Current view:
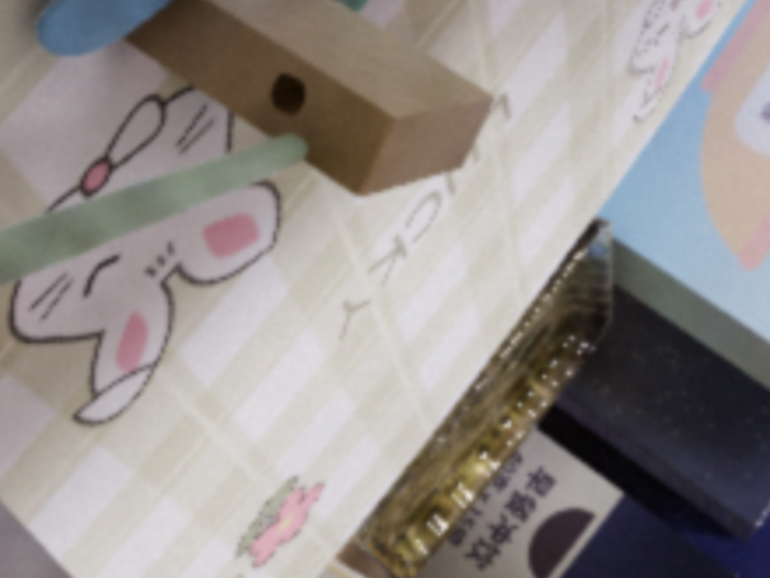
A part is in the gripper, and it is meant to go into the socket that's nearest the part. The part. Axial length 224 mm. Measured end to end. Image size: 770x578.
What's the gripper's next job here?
Tilt the part's tail end 4.0 degrees up in the image and 3.5 degrees away from the camera, pivoting on its leading end. Shift the part 9 mm up in the image and 1 mm away from the camera. Then slide it straight in.

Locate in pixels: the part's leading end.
(295, 148)

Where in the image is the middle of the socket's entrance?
(288, 94)

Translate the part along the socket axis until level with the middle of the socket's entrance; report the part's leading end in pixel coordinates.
(303, 146)

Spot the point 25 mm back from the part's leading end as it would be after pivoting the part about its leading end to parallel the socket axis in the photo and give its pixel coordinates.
(206, 167)

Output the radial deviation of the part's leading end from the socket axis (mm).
9
